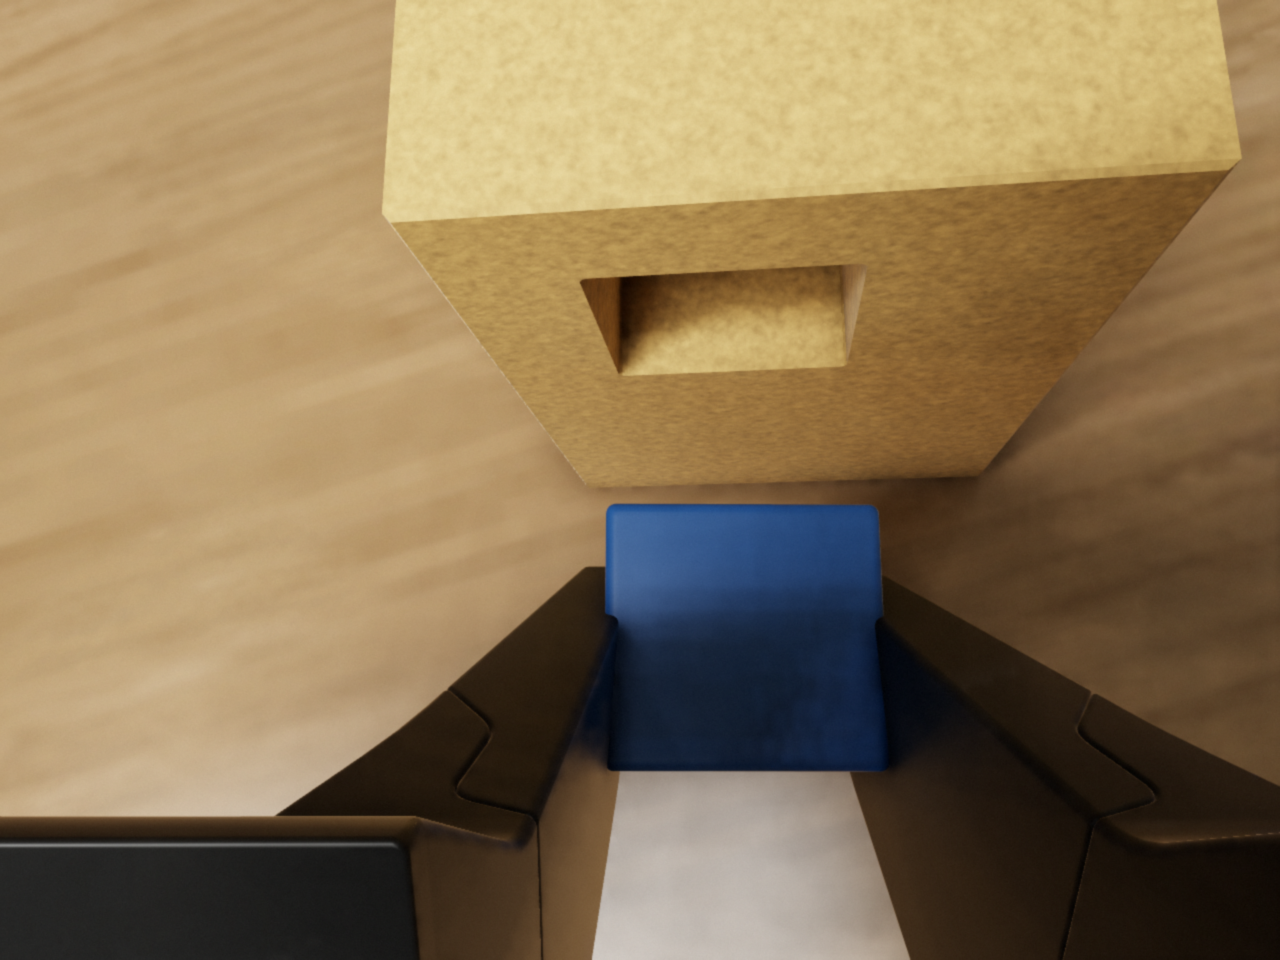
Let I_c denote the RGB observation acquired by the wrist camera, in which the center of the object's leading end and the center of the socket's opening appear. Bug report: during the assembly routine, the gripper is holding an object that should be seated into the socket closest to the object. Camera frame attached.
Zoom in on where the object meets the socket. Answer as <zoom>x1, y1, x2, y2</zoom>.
<zoom>350, 40, 1070, 760</zoom>
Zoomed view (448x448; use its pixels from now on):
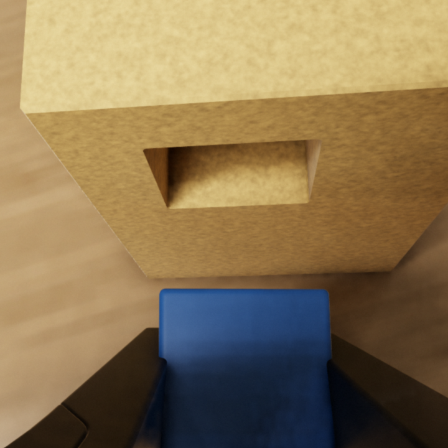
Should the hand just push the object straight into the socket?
Not yet. Swing the object's rear end 2° toward the camera, pivoting on its leading end. Twist it 8° counterclockwise, as seen from its rear end. Shift the object 6.1 mm toward the camera. Then slide it straight in.
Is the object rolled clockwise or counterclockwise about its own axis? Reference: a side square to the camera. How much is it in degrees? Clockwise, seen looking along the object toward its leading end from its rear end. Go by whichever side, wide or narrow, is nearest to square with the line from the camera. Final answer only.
Clockwise, 6°
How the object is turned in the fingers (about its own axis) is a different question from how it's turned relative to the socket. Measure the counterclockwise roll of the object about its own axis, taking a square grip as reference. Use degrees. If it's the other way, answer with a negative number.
+1
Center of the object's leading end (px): x=236, y=301
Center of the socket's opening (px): x=234, y=178
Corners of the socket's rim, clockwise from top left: x=142, y=148, x=322, y=138, x=308, y=203, x=167, y=209
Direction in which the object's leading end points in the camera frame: [0.00, -0.98, 0.20]
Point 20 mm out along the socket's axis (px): x=237, y=295
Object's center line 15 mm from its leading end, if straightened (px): x=238, y=391
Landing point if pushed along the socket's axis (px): x=233, y=192
